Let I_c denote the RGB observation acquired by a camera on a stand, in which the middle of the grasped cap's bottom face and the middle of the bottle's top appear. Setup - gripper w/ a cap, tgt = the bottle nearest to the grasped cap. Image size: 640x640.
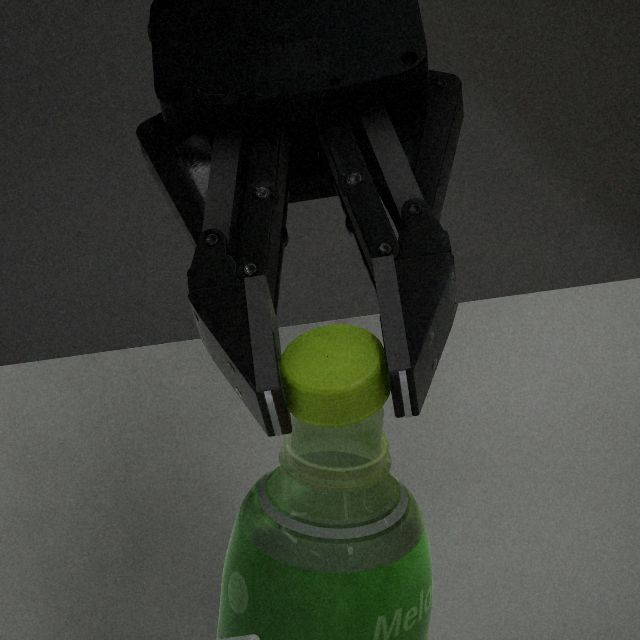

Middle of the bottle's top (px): (338, 410)
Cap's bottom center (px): (337, 389)
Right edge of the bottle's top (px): (384, 413)
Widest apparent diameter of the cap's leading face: 108 px
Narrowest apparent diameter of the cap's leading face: 72 px
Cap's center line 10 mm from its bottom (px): (332, 363)
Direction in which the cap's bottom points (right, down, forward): [0.15, 0.76, 0.64]
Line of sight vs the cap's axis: 48 degrees
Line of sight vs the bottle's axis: 59 degrees
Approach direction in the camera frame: [-0.05, 0.88, 0.48]
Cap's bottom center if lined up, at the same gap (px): (339, 390)
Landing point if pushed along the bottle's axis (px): (336, 410)
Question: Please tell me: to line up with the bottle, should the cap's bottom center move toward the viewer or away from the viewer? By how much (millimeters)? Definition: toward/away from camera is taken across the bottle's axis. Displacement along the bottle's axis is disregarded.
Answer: 0.0 mm
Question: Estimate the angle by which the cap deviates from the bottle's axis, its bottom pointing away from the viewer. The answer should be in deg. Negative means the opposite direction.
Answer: 12
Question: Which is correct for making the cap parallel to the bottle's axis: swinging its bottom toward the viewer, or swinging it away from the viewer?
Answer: Toward
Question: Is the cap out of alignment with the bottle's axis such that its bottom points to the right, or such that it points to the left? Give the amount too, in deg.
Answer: Right, 11 degrees
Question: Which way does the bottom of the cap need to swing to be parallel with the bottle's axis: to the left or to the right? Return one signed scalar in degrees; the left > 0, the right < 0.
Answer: 11
